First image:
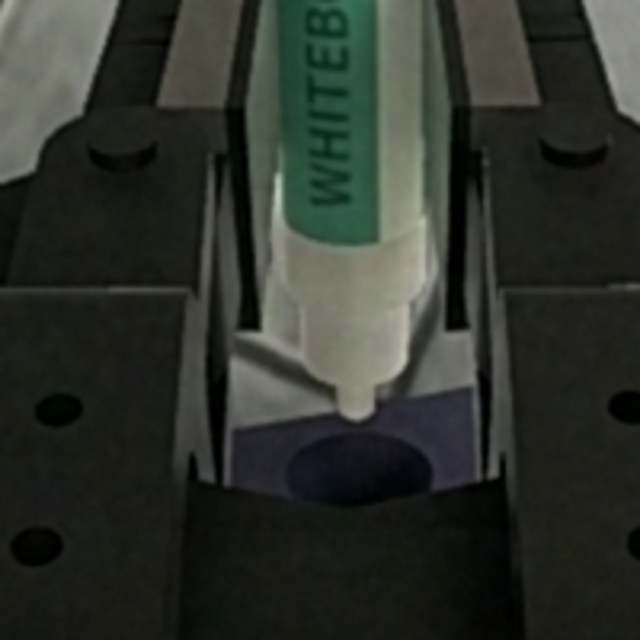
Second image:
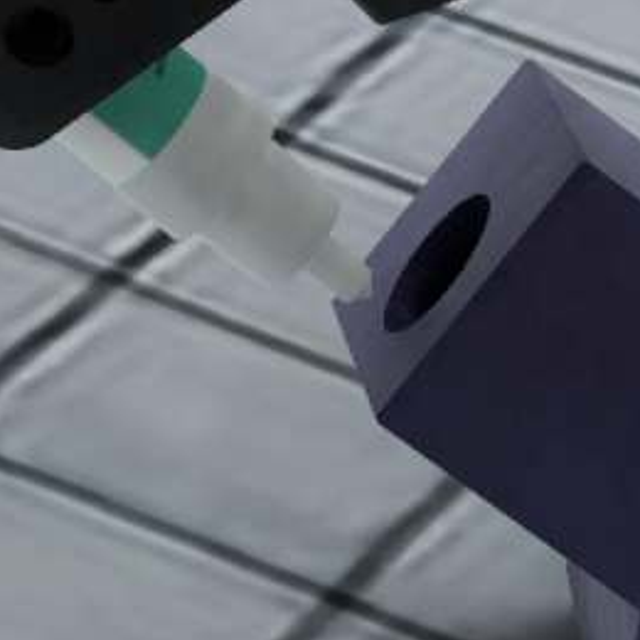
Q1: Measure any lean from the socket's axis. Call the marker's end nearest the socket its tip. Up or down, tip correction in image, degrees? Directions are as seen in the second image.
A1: Up 3°
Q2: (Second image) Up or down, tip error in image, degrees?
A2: Down 3°
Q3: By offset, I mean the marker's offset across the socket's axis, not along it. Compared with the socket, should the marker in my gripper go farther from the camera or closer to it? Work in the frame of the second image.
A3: It should go closer to the camera.
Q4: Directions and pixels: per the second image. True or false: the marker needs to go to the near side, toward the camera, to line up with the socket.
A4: True
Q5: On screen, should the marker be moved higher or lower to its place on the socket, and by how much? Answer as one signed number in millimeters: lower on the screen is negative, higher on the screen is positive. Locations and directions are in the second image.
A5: +6.2 mm
